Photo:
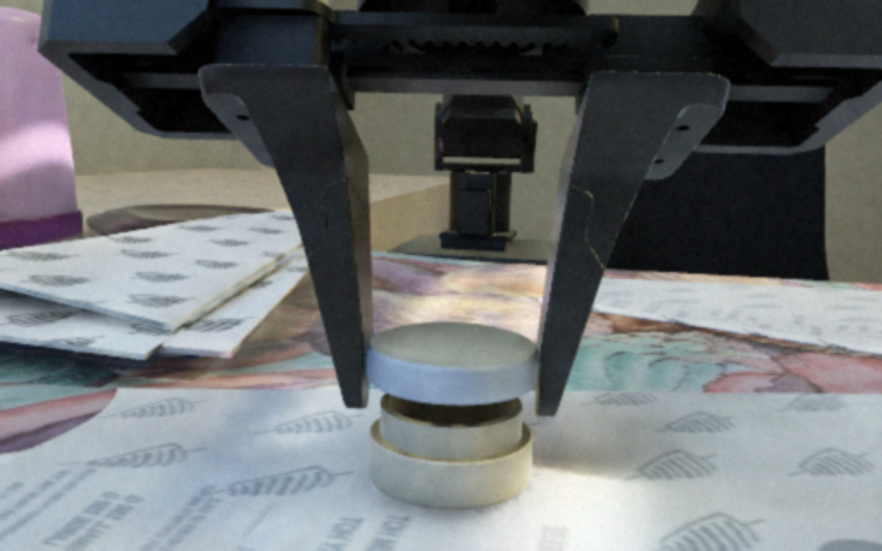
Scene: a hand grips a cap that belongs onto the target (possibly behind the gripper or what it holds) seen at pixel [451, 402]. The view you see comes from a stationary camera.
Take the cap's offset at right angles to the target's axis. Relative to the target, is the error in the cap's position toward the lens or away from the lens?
Toward the lens
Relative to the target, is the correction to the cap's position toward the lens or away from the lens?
Away from the lens
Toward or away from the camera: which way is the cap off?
Toward the camera
